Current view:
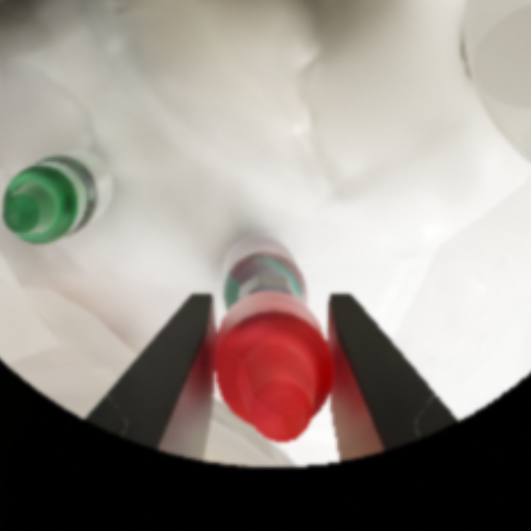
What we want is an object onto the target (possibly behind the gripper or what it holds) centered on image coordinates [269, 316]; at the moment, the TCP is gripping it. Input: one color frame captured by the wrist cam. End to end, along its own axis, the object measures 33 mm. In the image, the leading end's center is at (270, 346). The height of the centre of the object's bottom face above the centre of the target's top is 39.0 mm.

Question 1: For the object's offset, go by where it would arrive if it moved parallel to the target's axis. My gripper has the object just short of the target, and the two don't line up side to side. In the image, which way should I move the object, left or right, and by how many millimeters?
Right, 0.8 mm
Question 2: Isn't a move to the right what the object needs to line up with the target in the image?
Yes
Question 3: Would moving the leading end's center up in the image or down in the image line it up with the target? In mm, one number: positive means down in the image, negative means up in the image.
5.1
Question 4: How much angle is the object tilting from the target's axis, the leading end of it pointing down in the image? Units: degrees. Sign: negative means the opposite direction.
1
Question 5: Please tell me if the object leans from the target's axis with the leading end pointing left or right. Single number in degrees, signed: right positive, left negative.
1
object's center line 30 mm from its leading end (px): (272, 405)
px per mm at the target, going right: 4.1
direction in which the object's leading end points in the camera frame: [0.04, -0.28, 0.96]
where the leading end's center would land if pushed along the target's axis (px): (266, 296)
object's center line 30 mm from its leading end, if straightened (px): (276, 408)
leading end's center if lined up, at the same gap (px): (274, 371)
